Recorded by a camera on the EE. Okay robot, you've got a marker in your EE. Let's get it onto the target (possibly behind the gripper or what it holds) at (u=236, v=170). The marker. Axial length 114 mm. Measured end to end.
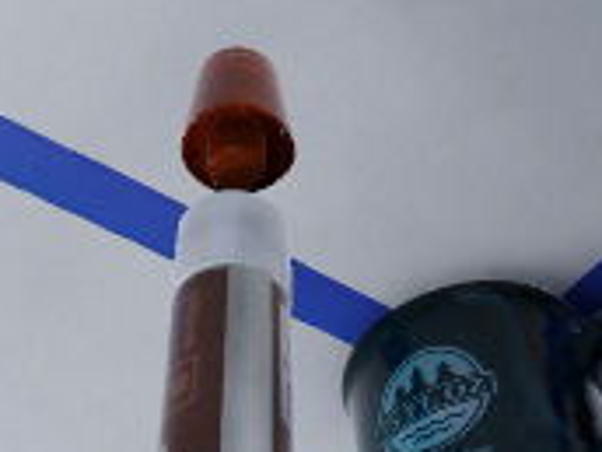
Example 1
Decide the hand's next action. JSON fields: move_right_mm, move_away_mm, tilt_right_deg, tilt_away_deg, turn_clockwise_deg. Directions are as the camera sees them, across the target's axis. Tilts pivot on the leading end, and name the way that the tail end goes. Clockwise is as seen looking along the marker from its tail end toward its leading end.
{"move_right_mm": 0.2, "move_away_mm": -8.2, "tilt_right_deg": 1, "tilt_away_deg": -1, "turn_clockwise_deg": 0}
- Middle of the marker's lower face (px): x=234, y=233
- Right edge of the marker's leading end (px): x=289, y=235
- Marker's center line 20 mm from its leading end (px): x=230, y=324
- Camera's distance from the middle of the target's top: 14.5 cm
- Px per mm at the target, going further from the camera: 5.1
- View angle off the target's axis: 35°
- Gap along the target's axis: 5.9 mm
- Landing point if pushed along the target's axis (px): x=234, y=211
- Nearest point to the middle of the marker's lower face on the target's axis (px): x=235, y=192
